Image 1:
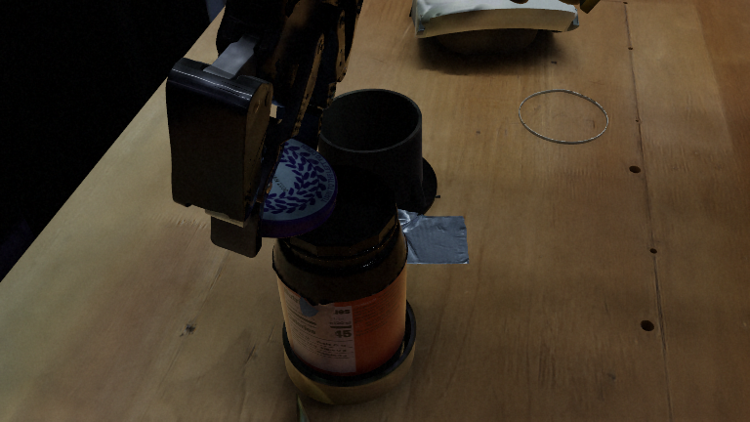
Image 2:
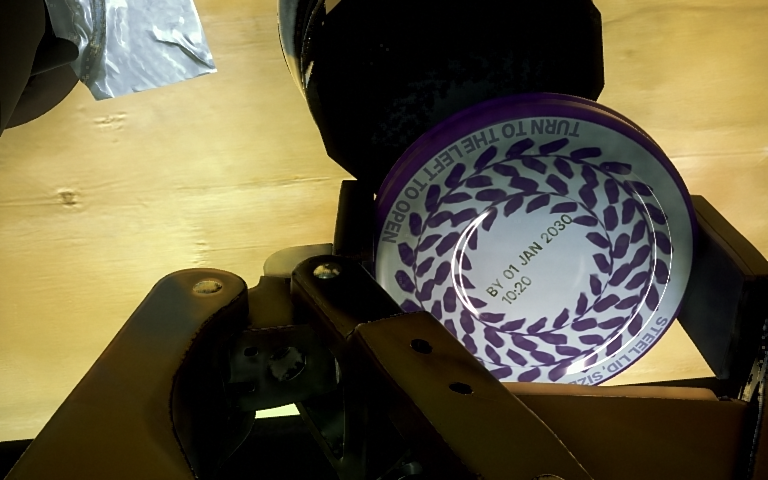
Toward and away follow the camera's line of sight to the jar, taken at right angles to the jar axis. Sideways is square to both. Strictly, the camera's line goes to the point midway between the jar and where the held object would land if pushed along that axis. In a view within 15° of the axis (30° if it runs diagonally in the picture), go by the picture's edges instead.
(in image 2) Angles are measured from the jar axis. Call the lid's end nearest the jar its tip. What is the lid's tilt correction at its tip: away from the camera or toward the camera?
The tip needs 15° toward the camera.
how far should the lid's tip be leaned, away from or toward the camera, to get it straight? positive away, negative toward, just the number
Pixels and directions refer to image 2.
-15°
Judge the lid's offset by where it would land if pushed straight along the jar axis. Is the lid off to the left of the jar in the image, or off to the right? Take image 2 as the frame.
It's off to the right.
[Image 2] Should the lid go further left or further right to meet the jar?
left
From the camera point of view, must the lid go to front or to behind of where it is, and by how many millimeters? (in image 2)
To front, 32.3 mm
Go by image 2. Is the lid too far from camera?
Yes
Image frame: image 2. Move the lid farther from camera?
No
